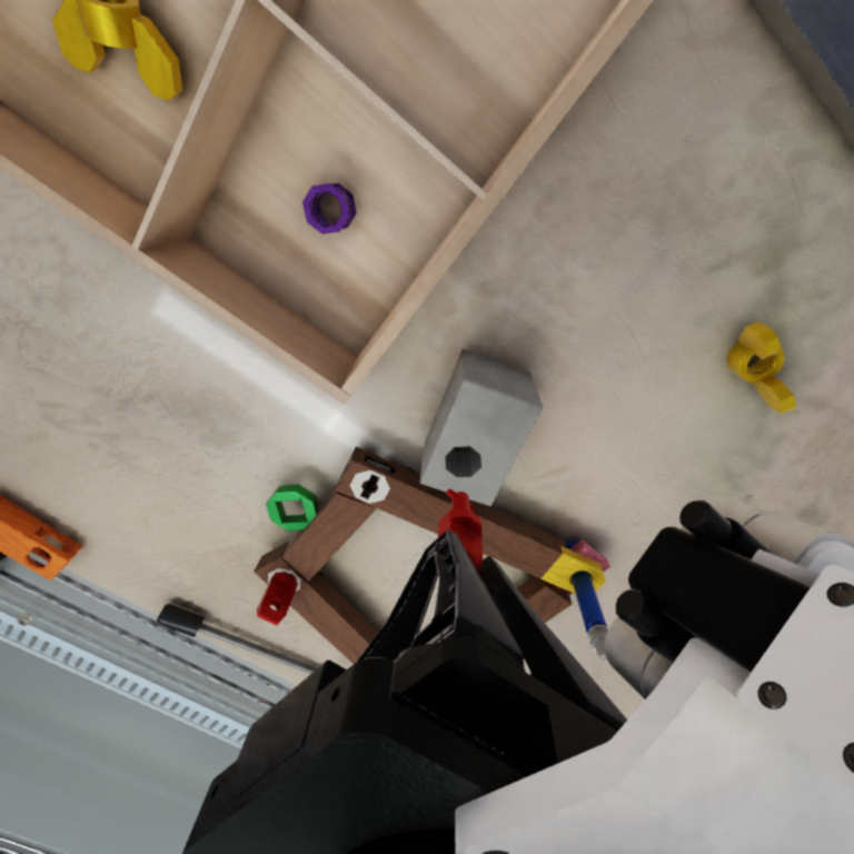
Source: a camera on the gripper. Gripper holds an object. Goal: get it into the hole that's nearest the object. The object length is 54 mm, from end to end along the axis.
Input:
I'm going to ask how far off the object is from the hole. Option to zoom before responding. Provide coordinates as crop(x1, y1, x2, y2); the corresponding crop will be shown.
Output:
crop(390, 400, 550, 560)
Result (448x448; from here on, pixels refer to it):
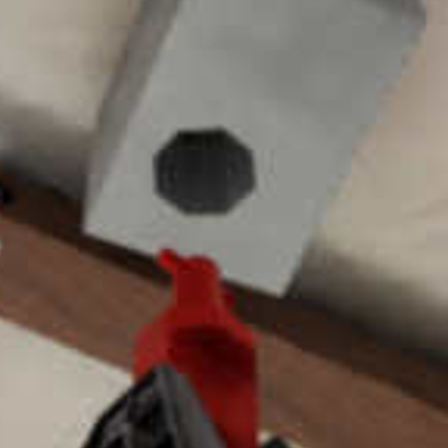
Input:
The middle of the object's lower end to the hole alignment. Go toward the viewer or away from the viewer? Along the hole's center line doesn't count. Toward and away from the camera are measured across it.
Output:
Away
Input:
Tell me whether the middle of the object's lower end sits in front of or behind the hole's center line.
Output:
In front
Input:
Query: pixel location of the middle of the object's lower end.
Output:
[196, 269]
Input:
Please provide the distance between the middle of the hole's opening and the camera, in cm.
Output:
25.3 cm
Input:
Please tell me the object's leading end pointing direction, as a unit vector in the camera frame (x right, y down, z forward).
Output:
[0.07, -0.46, 0.88]
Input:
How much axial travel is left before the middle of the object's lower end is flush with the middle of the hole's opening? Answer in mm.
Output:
33.3 mm
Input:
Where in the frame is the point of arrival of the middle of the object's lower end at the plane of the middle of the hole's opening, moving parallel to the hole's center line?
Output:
[195, 165]
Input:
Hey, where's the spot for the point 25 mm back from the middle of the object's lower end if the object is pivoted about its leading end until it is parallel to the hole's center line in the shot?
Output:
[198, 368]
